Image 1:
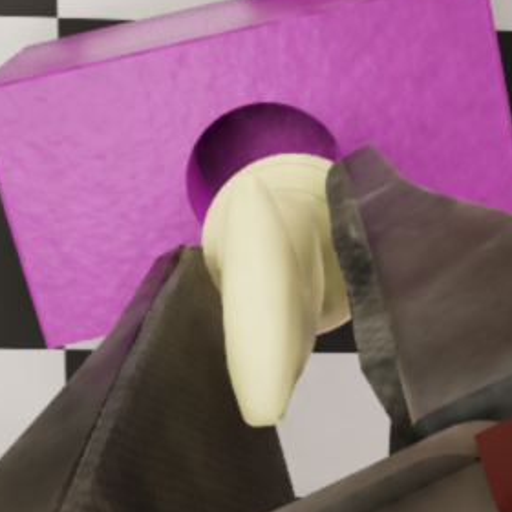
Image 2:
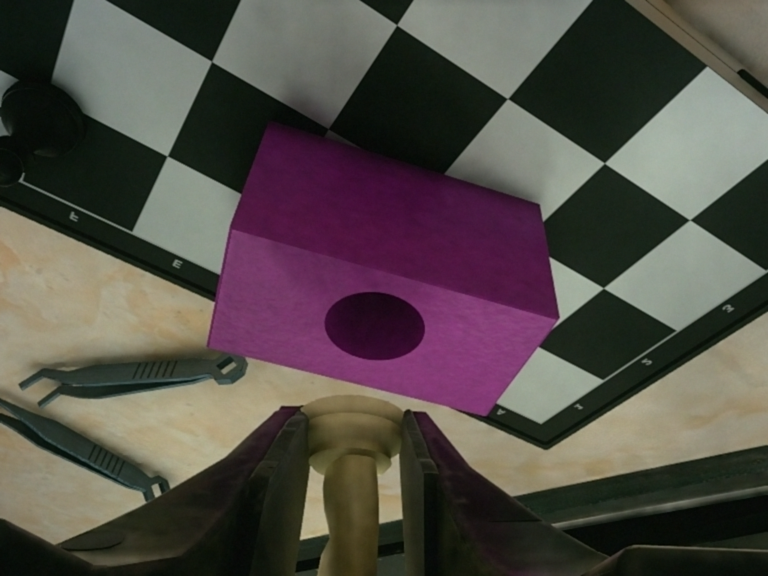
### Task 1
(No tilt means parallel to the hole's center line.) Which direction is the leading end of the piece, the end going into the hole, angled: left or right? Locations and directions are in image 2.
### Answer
left
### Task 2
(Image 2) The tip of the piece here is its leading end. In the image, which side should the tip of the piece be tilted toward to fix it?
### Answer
Right
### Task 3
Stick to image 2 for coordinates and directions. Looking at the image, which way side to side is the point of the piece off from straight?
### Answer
Left
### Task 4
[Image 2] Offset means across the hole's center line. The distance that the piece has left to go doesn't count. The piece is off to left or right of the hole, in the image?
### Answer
Left
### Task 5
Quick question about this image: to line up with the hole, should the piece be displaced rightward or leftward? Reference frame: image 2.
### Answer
It should be displaced rightward.
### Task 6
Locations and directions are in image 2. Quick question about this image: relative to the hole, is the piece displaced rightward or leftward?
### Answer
It's displaced leftward.
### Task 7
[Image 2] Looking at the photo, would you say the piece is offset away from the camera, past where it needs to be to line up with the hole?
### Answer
No
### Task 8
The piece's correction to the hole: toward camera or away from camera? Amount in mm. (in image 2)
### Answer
Away from camera, 2.1 mm.
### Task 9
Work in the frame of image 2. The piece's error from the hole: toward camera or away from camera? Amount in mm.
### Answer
Toward camera, 2.1 mm.
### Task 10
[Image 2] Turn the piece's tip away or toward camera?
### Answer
away
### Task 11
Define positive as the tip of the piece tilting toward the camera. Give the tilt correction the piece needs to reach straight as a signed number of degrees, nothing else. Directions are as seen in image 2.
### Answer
-10.7
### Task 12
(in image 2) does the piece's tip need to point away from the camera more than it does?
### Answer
yes
